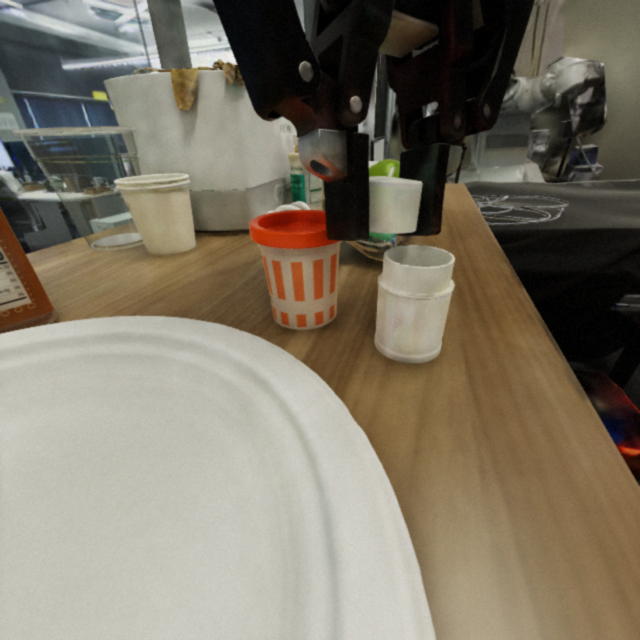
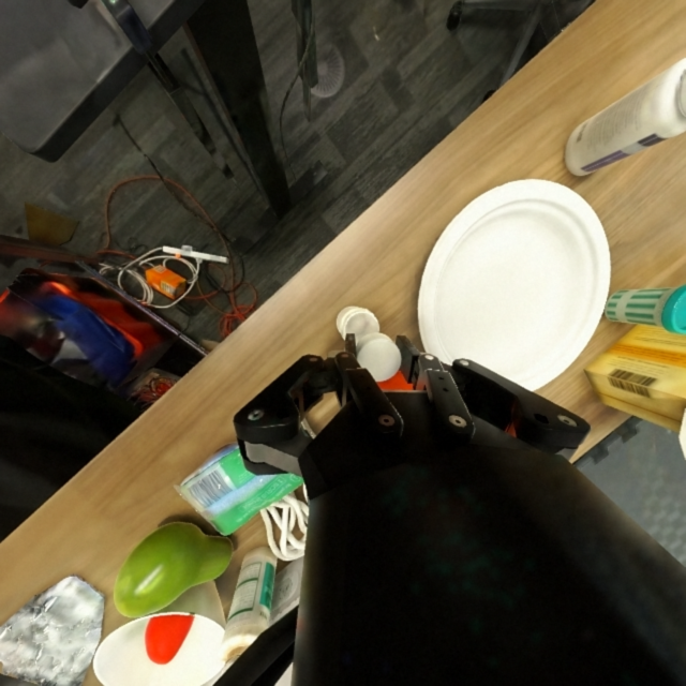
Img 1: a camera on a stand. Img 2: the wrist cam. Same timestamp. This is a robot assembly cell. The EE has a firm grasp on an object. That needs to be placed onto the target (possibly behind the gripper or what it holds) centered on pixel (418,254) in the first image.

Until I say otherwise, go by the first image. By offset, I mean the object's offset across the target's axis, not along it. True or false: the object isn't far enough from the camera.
False
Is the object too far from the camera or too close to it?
Too far from the camera, by 6 mm.
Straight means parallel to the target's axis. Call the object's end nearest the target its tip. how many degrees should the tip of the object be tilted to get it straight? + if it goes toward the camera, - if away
-7°
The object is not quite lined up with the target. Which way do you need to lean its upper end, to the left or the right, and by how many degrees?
To the left, 3°
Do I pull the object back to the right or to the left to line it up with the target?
right
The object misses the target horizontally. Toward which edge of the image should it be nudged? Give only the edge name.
right
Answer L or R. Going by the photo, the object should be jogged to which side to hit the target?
R
